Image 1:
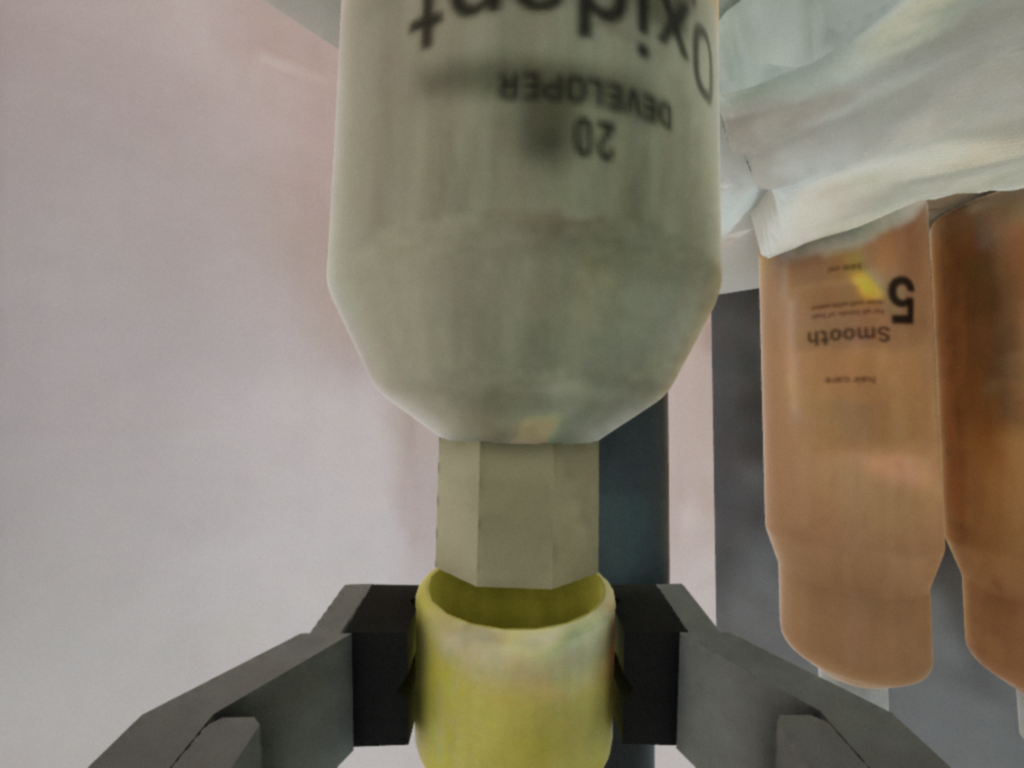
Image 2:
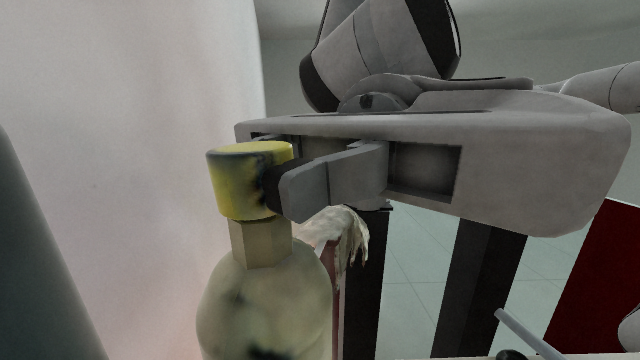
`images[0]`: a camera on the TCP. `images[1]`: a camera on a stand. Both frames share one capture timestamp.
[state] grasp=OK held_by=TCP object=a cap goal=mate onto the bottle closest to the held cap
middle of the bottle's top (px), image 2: (261, 209)
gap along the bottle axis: 0.38 cm
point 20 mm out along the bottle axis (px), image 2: (256, 166)
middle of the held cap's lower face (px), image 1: (515, 582)
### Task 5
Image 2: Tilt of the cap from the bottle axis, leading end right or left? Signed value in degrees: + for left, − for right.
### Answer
-3.3
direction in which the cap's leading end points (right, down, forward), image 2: [0.05, 0.94, 0.33]
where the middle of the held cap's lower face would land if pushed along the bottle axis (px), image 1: (515, 559)
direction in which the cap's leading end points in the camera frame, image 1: [0.01, -1.00, 0.00]
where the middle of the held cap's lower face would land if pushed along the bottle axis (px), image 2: (261, 209)
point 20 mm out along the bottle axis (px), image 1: (515, 679)
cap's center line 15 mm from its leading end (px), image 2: (254, 169)
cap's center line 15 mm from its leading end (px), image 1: (514, 668)
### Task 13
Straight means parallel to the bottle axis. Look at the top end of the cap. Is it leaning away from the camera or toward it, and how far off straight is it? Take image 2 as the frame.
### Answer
Toward the camera, 2.4 degrees
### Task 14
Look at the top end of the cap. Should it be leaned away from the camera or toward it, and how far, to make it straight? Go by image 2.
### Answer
Away from the camera, 2.4 degrees
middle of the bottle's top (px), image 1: (517, 559)
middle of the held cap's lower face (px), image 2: (260, 201)
